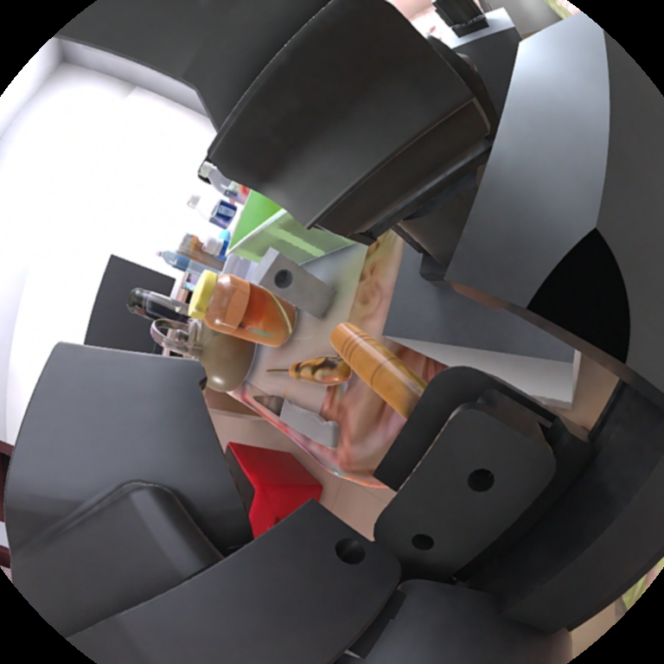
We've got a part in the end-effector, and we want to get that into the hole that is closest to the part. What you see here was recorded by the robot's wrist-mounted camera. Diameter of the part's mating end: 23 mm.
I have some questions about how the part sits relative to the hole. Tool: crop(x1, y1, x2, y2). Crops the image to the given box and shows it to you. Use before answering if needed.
crop(250, 230, 490, 470)
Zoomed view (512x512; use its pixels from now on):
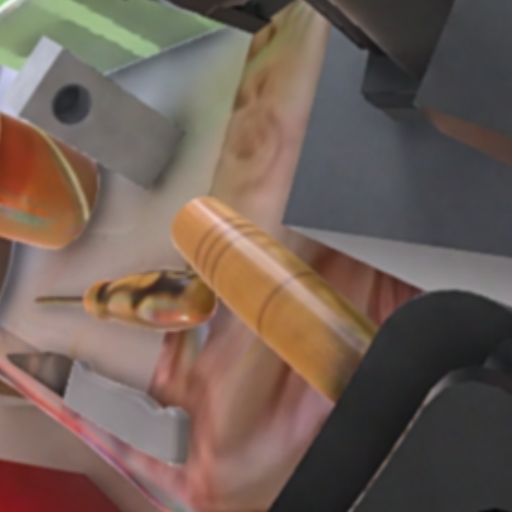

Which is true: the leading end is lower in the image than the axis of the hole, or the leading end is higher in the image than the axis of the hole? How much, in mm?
Higher, 7.3 mm

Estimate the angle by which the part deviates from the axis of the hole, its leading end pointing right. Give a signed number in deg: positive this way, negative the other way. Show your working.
Leading end at (199, 225)
50 mm back along its center line: (289, 306)
If it were straight, that would be at (292, 308)
The difference has a component of 3.4 px left
At about 3.15 px/mm, that's 3.4 / 3.15 = 1.1 mm
Its tail end leans asin(1.1 / 50) = 1° that way, so its leading end points right
Final answer: 1

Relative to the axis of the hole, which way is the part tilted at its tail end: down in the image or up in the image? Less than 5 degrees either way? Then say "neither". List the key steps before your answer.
Leading end at (199, 225)
50 mm back along its center line: (289, 306)
If it were straight, that would be at (292, 308)
The difference has a component of 2.8 px up in the image
At about 2.96 px/mm, that's 2.8 / 2.96 = 0.9 mm
Its tail end leans asin(0.9 / 50) = 1° that way, so its leading end points down in the image
Final answer: neither

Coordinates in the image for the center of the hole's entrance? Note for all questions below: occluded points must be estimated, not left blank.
(72, 104)

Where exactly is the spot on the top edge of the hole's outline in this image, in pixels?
(70, 84)

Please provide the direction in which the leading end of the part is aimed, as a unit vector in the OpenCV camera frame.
[-0.45, -0.42, 0.79]

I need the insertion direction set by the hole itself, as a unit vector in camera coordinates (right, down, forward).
[-0.47, -0.43, 0.77]

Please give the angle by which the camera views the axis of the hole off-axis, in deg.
25 degrees

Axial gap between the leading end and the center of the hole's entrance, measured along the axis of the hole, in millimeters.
161.4 mm

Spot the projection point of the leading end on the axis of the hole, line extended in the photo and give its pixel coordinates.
(229, 235)

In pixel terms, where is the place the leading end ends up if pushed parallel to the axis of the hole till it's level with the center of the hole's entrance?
(50, 95)
